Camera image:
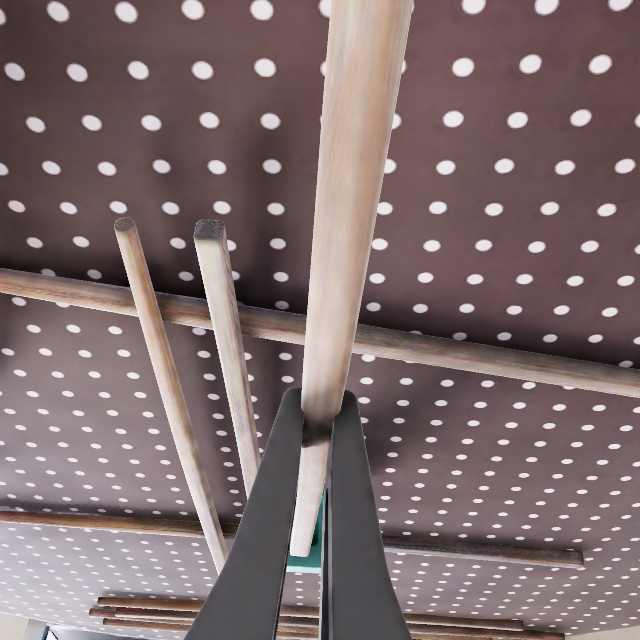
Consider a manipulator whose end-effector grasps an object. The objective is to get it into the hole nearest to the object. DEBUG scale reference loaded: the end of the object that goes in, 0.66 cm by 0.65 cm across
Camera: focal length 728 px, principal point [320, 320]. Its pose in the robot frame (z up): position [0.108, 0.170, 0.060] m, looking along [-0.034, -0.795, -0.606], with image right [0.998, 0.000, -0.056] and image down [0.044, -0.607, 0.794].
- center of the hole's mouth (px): [304, 530]
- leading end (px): [299, 546]
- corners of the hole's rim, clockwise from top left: [290, 514], [319, 515], [317, 546], [288, 544]
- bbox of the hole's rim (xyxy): [288, 514, 319, 546]
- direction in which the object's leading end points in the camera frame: [-0.05, 0.46, 0.88]
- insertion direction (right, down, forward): [0.01, 0.39, 0.92]
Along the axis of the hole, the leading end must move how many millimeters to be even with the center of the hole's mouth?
Hard to tell when looking along the axis: probably 0 to 9 mm. A side view would help.
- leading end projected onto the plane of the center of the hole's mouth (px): [300, 547]
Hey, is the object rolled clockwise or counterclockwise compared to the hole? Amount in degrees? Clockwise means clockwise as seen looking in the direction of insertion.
clockwise, 2°
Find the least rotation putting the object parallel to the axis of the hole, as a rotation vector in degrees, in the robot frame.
[5, -1, 3]
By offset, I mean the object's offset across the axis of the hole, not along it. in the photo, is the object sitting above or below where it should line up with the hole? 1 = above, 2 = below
2
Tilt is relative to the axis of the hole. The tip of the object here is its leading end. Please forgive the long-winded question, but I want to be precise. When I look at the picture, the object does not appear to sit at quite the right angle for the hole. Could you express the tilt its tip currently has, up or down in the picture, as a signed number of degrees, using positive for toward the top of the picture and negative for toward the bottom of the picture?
-5°
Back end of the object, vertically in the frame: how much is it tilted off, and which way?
5°, up
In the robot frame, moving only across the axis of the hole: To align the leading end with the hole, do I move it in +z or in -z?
-z
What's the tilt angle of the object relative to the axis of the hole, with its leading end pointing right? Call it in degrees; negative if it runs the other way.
-4
